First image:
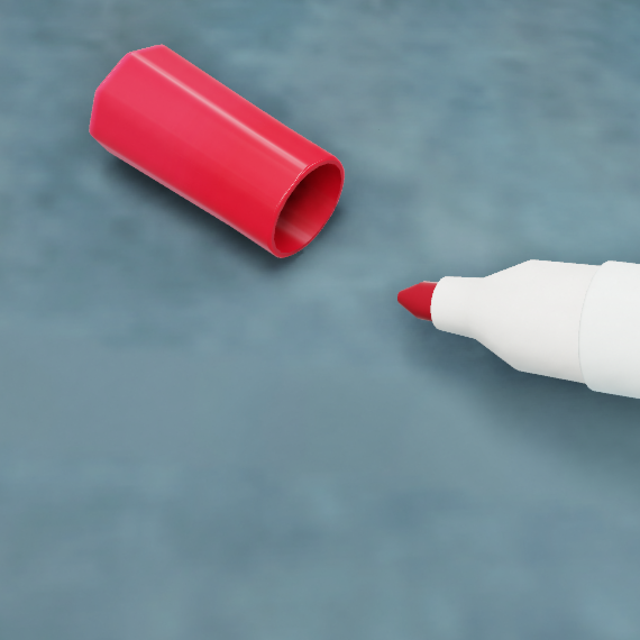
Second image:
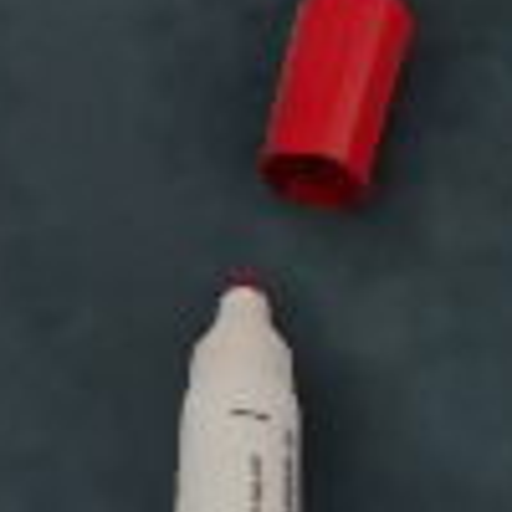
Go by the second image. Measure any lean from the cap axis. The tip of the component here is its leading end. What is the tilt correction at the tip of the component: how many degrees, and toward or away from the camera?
23° toward the camera

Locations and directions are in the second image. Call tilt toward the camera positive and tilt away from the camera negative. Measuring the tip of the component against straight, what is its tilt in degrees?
-23°

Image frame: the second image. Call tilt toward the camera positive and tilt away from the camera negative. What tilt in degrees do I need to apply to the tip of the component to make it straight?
+23°

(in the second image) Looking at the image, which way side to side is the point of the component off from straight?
Left

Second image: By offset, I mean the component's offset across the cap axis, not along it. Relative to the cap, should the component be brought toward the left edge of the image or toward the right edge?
It should be brought toward the right edge.

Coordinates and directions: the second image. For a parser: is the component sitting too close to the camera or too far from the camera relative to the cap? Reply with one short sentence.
It is too close to the camera.

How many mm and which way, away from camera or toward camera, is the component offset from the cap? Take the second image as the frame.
1.6 mm toward the camera.
